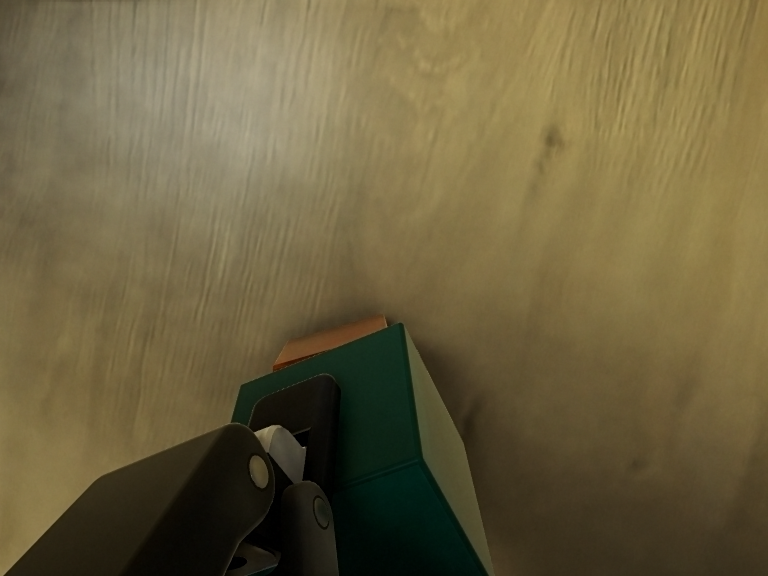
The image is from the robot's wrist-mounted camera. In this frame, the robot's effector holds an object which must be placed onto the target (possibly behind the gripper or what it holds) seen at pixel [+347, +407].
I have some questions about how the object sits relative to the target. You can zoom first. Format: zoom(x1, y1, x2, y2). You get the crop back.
zoom(170, 166, 580, 576)
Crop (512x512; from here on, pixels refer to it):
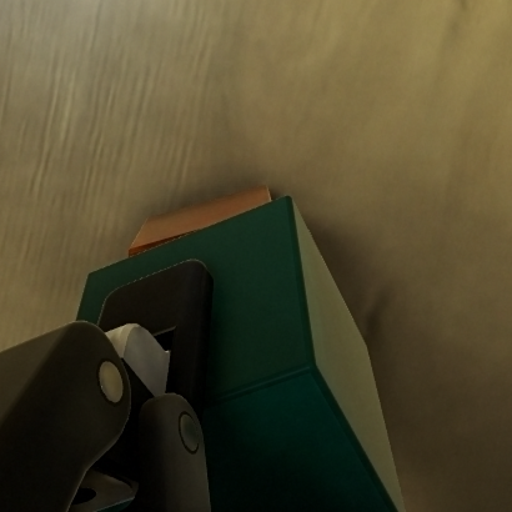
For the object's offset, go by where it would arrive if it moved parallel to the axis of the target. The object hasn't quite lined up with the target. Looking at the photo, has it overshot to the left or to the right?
It has overshot to the right.
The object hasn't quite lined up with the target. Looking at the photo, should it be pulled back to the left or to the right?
It should be pulled back to the left.
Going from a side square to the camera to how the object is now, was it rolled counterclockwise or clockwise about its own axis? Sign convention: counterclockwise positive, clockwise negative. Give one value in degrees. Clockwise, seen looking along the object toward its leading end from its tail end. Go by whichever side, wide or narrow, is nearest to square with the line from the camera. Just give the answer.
25
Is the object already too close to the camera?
Yes
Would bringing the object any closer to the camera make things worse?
Yes
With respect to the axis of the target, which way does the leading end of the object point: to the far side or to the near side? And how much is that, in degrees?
22 degrees to the near side
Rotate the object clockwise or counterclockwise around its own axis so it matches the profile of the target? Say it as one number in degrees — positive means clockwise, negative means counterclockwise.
9
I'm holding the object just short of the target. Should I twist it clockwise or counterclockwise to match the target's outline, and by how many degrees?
Clockwise, 9 degrees.
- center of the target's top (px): (221, 301)
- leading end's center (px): (233, 310)
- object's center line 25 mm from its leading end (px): (233, 392)
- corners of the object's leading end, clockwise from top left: (85, 272), (290, 191), (368, 346), (186, 409)
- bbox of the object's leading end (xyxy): [85, 191, 368, 409]
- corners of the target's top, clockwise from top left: (125, 250), (274, 208), (314, 350), (169, 391)
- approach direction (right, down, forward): [-0.04, -0.12, 0.99]
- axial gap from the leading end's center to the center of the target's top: 13.4 mm
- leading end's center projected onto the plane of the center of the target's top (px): (233, 292)
